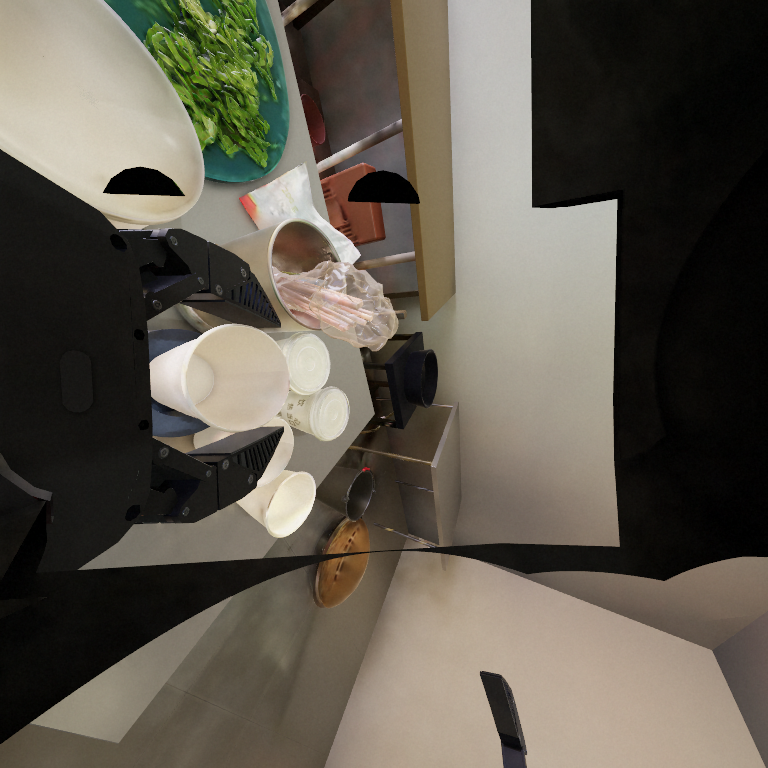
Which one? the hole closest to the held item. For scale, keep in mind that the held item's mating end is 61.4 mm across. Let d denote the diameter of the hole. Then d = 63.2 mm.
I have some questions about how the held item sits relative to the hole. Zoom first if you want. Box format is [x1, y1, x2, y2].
[50, 270, 250, 470]
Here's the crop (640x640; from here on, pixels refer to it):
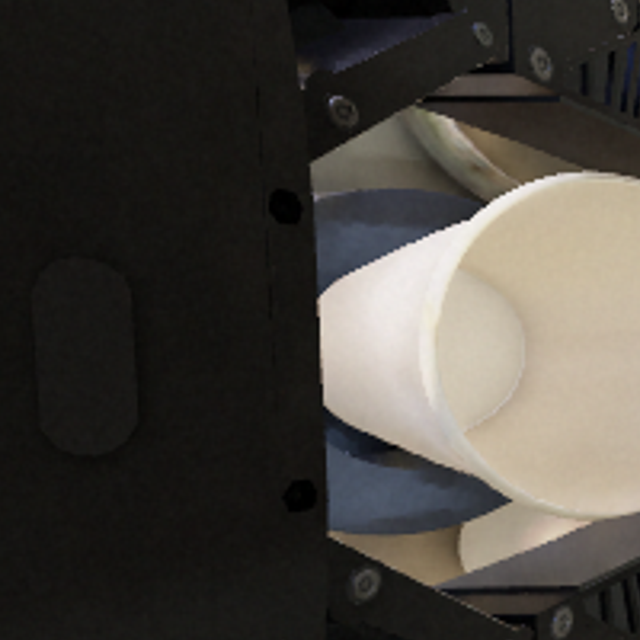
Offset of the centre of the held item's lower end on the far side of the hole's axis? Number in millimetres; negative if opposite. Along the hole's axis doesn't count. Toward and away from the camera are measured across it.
-5.0
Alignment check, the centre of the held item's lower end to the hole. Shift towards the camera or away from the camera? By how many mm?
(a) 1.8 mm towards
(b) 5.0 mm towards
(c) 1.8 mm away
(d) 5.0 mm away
d
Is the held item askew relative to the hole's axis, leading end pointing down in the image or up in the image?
down
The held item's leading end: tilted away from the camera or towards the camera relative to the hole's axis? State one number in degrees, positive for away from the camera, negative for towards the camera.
1
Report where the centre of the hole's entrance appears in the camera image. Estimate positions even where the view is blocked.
(432, 363)
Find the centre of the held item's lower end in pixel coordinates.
(419, 349)
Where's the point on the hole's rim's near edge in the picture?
(289, 345)
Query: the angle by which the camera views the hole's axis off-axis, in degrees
23
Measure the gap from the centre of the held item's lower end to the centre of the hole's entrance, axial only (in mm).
2.8
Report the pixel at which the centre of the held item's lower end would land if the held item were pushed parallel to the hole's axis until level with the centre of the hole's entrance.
(414, 349)
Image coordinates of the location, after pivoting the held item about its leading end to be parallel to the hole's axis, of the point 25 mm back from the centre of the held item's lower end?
(464, 355)
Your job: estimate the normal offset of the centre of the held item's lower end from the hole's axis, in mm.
6.1
